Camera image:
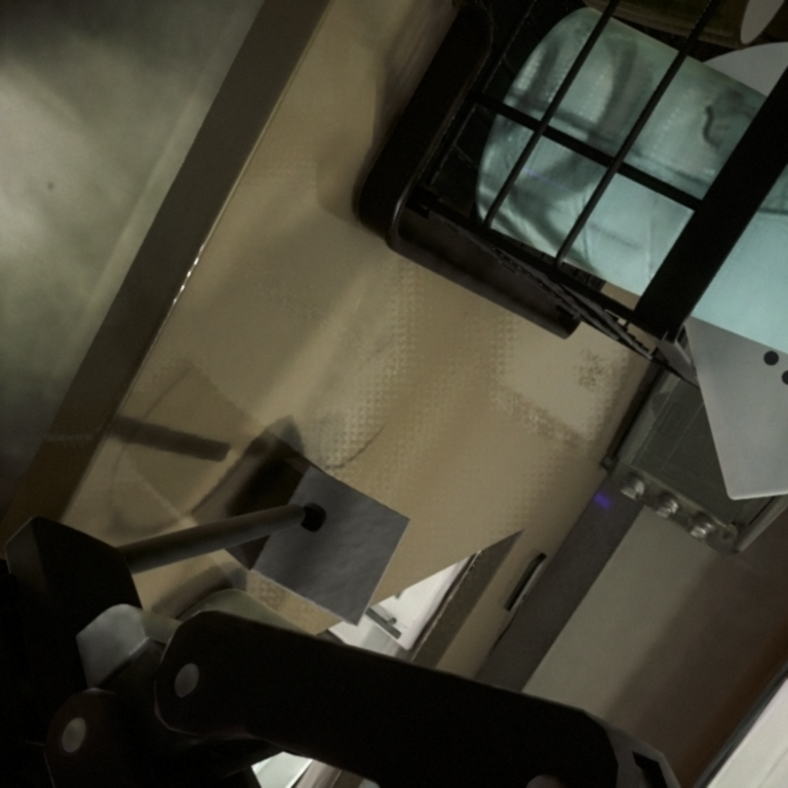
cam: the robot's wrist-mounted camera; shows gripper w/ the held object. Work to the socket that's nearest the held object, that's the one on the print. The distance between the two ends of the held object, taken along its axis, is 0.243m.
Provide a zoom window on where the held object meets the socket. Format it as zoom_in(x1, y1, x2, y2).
zoom_in(220, 450, 350, 580)
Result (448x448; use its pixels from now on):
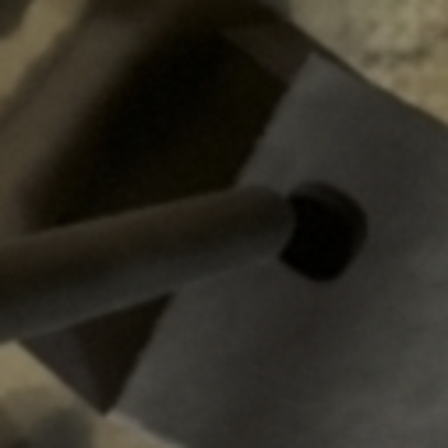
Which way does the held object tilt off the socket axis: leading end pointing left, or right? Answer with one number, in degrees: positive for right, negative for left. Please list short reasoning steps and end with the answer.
Leading end at [262, 221]
50 mm back along its center line: [114, 262]
If it were straight, that would be at [301, 171]
The difference has a component of 182.4 px left
At about 11.06 px/mm, that's 182.4 / 11.06 = 16.5 mm
Its tail end leans asin(16.5 / 50) = 19° that way, so its leading end points right
Final answer: 19
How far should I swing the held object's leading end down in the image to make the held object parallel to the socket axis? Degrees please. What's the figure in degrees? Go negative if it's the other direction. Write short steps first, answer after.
Leading end at [262, 221]
50 mm back along its center line: [114, 262]
If it were straight, that would be at [301, 171]
The difference has a component of 90.2 px down in the image
At about 11.14 px/mm, that's 90.2 / 11.14 = 8.1 mm
Its tail end leans asin(8.1 / 50) = 9° that way, so its leading end points up in the image
Final answer: 9
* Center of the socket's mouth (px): [318, 230]
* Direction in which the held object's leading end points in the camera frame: [0.15, 0.08, 0.99]
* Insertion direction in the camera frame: [-0.19, 0.23, 0.95]
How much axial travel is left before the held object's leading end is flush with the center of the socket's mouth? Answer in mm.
Can't tell exactly when looking along the axis: probably 5 to 37 mm. A side view would settle it.
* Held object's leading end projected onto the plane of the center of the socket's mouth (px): [257, 229]
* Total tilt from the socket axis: 22°
